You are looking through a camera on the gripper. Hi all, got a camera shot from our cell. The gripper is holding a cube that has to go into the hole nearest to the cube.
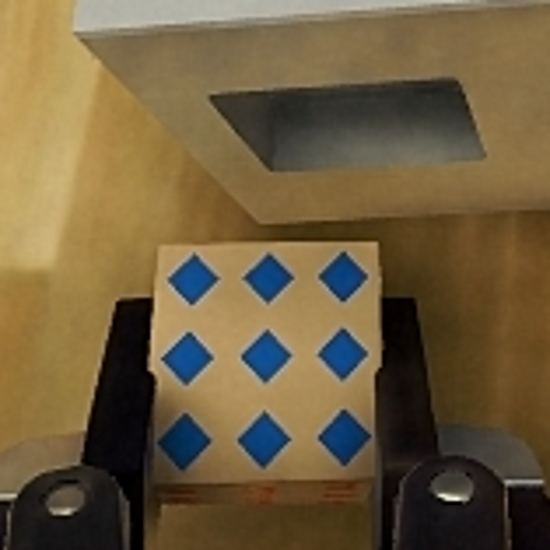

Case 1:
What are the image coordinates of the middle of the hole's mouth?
(355, 129)
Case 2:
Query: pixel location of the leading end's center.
(272, 263)
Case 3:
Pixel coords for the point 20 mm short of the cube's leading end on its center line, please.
(264, 410)
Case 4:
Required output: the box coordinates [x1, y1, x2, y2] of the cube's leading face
[159, 234, 381, 288]
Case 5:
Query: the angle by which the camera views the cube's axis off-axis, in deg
76
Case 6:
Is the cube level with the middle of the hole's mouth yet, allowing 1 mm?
No
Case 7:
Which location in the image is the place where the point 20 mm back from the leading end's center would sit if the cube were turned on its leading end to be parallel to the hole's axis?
(264, 410)
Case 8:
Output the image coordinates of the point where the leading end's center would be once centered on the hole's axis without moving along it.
(353, 234)
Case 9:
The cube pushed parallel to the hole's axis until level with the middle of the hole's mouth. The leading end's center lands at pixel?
(277, 164)
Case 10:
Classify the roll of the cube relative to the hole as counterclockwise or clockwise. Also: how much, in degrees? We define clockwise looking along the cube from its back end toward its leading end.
14° clockwise
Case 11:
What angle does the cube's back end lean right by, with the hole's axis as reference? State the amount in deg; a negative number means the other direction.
0
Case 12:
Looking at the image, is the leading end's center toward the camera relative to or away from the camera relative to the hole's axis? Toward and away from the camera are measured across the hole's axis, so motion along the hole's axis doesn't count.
Away
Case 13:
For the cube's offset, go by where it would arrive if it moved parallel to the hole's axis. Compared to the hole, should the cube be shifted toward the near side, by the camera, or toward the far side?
Toward the near side, 16.2 mm.
